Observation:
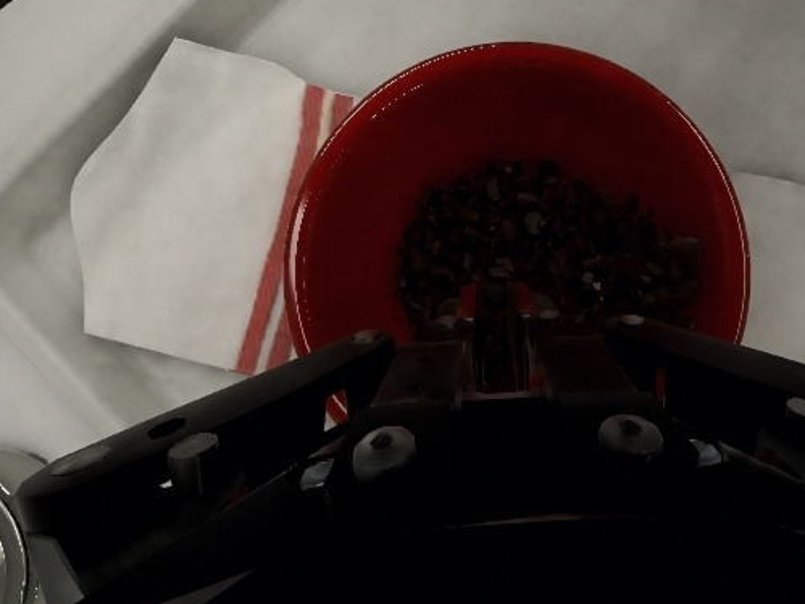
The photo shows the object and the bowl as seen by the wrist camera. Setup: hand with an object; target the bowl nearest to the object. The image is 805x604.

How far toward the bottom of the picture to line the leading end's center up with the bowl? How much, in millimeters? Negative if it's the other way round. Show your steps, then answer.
Leading end at (494, 296), bowl at (514, 276)
Gap along the axis ≈ 1.2 mm
Pushed straight in, it lands at (494, 296)
Its miss has a component of 19.4 px toward the bottom of the picture
Scale that way ≈ 2.88 px/mm
Offset = 19.4 / 2.88 = 6.7 mm
Answer: -6.7
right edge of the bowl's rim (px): (737, 276)
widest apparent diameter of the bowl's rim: 437 px
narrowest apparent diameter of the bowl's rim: 430 px
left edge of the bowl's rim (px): (300, 276)
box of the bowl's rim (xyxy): [302, 63, 735, 498]
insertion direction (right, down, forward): [0.04, 0.04, 1.00]
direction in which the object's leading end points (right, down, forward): [-0.01, 0.20, 0.98]
